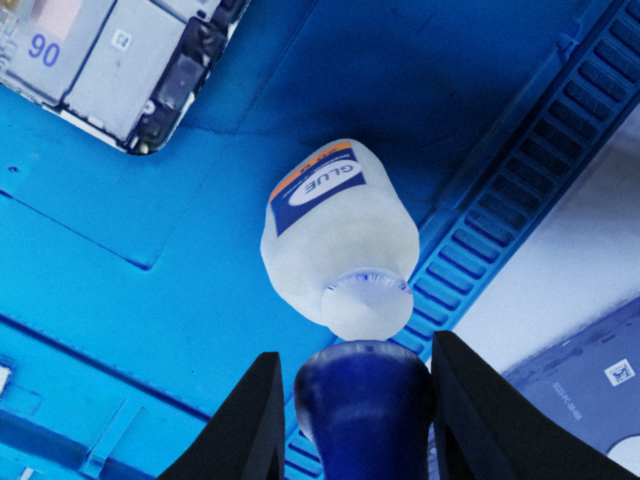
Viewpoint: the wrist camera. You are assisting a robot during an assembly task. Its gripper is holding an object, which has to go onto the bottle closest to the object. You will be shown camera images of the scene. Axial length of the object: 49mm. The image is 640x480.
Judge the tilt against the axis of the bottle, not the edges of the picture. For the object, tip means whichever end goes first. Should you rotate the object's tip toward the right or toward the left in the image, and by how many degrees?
Toward the left, 2°
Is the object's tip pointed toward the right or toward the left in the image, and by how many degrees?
Toward the right, 2°
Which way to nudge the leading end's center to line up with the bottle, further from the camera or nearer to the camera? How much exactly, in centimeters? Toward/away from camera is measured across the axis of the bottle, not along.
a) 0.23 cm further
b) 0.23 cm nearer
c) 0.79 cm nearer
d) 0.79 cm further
b
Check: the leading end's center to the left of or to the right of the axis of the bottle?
Left
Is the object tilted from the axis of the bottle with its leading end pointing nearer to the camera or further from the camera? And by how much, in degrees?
Nearer, 11°
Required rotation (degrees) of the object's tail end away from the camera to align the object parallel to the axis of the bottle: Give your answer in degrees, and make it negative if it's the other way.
-11
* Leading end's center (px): (361, 386)
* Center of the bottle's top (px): (366, 307)
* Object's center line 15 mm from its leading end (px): (373, 460)
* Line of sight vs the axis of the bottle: 29°
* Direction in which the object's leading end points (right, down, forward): [-0.06, -0.55, 0.83]
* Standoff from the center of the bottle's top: 2.14 cm
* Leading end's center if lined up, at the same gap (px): (382, 369)
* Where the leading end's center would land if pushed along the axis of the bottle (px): (348, 321)
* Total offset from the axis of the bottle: 0.46 cm
